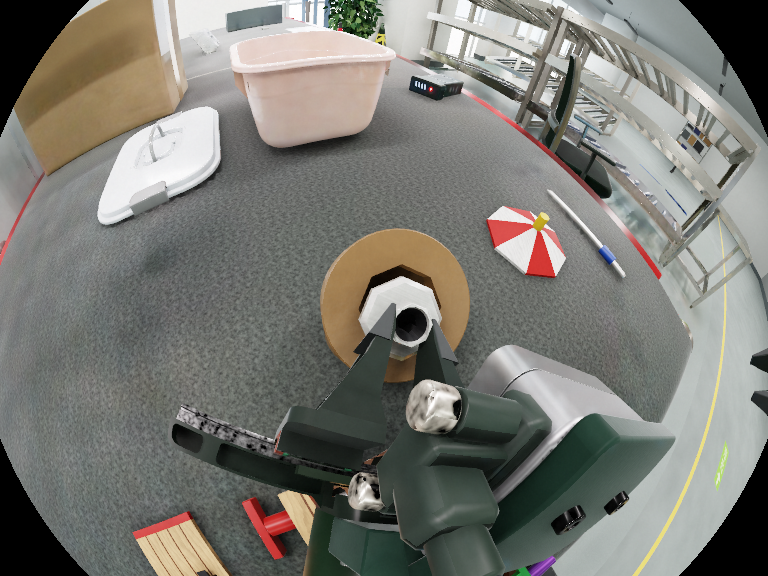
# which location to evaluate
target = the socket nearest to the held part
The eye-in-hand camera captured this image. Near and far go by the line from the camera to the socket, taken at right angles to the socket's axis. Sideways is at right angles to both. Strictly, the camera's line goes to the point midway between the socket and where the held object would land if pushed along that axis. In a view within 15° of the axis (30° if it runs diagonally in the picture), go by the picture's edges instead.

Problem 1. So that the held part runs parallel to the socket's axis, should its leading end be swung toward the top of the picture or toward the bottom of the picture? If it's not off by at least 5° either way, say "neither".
neither
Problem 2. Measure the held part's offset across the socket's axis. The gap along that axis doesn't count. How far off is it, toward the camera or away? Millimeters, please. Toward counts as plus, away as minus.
+1 mm
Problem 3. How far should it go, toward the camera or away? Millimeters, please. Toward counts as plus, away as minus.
-1 mm
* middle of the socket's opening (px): (401, 307)
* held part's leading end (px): (399, 318)
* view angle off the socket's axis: 19°
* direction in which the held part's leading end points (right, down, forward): [-0.22, -0.07, 0.97]
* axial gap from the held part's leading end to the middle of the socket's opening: 8 mm
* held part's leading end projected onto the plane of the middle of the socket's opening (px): (395, 316)
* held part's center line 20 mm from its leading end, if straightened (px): (410, 323)
